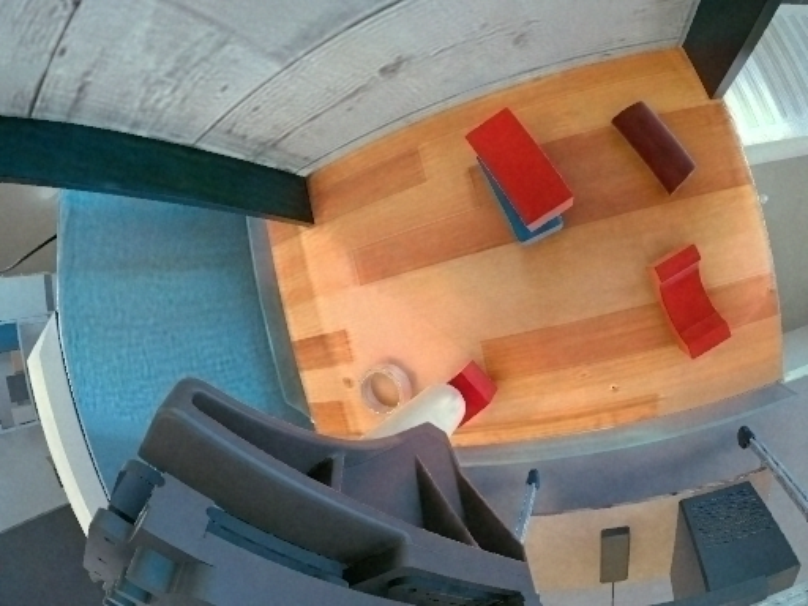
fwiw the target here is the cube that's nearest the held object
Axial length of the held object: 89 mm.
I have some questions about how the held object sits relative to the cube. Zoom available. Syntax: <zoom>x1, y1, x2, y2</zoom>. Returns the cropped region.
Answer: <zoom>380, 300, 540, 460</zoom>
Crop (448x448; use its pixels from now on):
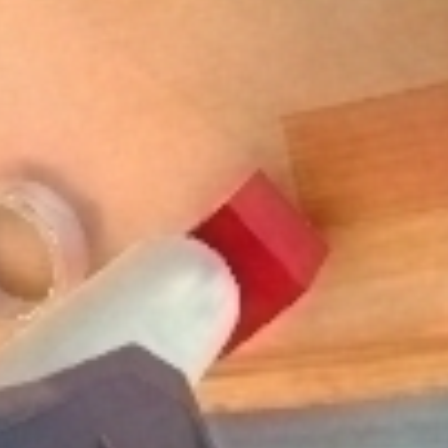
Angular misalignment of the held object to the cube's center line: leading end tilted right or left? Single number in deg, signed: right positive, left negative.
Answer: -3
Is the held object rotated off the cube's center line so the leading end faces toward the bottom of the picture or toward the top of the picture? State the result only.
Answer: Down
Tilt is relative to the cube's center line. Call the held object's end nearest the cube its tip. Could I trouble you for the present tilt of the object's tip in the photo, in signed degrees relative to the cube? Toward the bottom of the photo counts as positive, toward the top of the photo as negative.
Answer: +4°
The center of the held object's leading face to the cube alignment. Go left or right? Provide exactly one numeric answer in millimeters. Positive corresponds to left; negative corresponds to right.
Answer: -5
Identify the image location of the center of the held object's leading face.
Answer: (173, 298)
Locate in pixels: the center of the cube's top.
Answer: (222, 284)
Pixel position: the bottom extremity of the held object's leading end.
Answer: (170, 360)
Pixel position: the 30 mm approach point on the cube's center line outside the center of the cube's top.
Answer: (180, 334)
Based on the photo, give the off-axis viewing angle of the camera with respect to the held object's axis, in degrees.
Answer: 24°
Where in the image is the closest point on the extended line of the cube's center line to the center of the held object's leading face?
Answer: (196, 314)
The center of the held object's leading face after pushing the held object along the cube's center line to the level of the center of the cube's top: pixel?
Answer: (201, 269)
